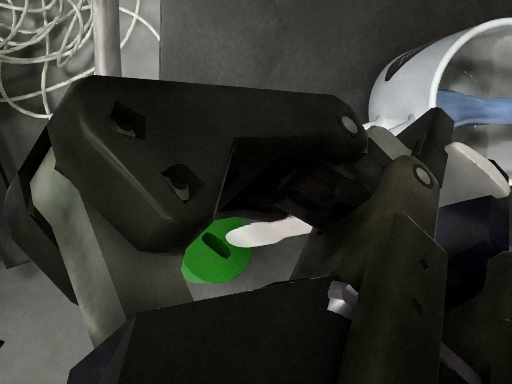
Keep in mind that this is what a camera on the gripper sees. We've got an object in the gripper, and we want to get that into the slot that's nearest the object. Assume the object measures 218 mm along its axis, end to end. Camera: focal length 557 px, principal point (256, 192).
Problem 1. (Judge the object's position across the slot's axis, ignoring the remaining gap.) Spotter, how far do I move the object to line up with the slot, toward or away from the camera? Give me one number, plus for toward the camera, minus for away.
+8 mm
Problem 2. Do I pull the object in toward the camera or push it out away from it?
Pull it in toward the camera, 8 mm.
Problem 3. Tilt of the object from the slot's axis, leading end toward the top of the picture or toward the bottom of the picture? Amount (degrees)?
0°
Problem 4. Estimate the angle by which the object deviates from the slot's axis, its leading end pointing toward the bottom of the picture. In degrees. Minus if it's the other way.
0
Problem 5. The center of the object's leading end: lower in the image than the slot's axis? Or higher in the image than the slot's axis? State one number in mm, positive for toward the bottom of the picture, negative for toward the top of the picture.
0
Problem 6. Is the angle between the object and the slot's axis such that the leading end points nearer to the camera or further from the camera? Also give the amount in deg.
0°
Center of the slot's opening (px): (216, 245)
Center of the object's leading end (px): (229, 241)
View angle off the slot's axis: 15°
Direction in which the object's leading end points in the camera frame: [-0.31, 0.16, 0.94]
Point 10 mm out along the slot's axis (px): (221, 243)
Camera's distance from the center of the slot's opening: 33.2 cm
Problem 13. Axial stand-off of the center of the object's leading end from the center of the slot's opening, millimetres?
Hard to tell when looking along the axis: probably 0 to 17 mm. A side view would help.
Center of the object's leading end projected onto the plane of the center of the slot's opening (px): (228, 241)
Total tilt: 0°
